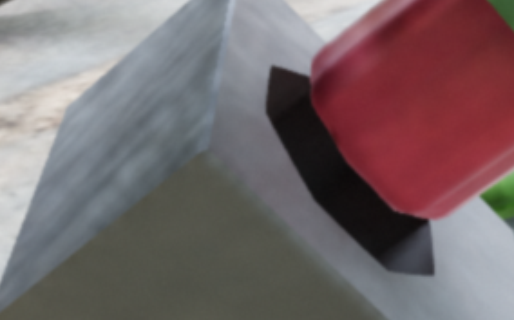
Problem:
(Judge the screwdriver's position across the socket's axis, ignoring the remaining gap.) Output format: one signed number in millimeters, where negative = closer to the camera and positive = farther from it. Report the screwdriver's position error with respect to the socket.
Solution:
2

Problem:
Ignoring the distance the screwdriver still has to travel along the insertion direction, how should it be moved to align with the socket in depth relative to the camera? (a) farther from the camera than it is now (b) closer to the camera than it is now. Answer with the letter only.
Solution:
b

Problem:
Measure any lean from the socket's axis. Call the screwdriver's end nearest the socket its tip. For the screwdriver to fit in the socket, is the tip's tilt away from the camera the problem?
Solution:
No

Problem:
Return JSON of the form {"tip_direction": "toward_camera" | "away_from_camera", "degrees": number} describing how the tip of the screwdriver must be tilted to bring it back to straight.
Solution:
{"tip_direction": "away_from_camera", "degrees": 4}

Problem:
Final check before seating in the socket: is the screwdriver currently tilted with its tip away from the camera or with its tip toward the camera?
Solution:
It is tilted with its tip 4° toward the camera.

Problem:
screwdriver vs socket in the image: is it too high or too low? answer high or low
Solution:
high

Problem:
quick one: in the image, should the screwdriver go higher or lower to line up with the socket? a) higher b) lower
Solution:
b
